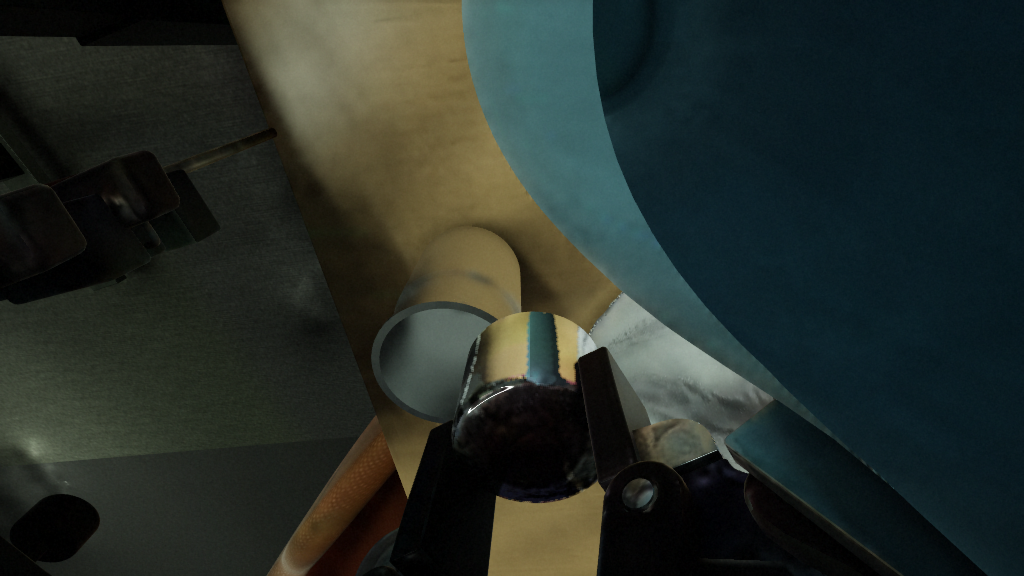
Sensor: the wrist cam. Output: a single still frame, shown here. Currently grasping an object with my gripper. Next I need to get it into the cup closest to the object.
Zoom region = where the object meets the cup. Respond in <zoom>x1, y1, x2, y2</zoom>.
<zoom>350, 0, 880, 530</zoom>
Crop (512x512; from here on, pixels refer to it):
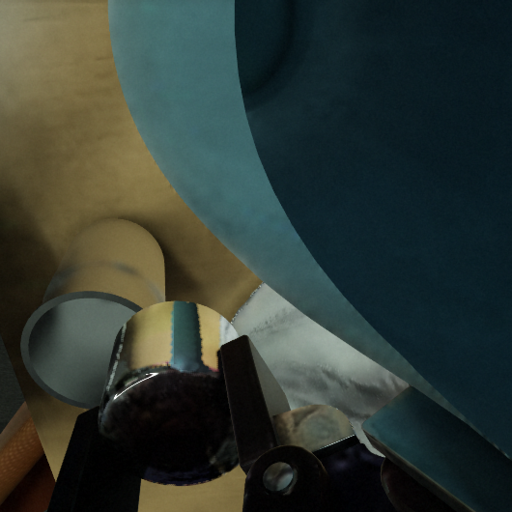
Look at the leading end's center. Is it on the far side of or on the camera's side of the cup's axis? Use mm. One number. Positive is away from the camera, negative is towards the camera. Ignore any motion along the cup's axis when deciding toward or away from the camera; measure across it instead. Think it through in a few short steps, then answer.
Leading end at [177, 356], cup at [95, 354]
Gap along the axis ≈ 35.2 mm
Pushed straight in, it lands at [175, 295]
Its miss has a component of 68.1 px towards the camera
Scale that way ≈ 2.2 px/mm
Offset = 68.1 / 2.2 = 31.0 mm
Final answer: -31.0
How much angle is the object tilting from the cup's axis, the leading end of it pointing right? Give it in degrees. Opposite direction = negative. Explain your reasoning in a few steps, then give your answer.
Leading end at [177, 356]
30 mm back along its center line: [175, 433]
If it were straight, that would be at [179, 438]
The difference has a component of 4.6 px left
At about 4.3 px/mm, that's 4.6 / 4.3 = 1.1 mm
Its rear end leans asin(1.1 / 30) = 2° that way, so its leading end points right
Final answer: 2
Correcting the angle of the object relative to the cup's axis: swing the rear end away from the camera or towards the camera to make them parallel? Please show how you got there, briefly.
Leading end at [177, 356]
30 mm back along its center line: [175, 433]
If it were straight, that would be at [179, 438]
The difference has a component of 3.9 px towards the camera
At about 3.11 px/mm, that's 3.9 / 3.11 = 1.3 mm
Its rear end leans asin(1.3 / 30) = 2° that way, so its leading end points away from the camera
Final answer: Away
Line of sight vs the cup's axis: 39°
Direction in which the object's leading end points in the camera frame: [0.05, -0.43, 0.90]
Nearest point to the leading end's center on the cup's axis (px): [79, 422]
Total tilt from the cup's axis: 3°
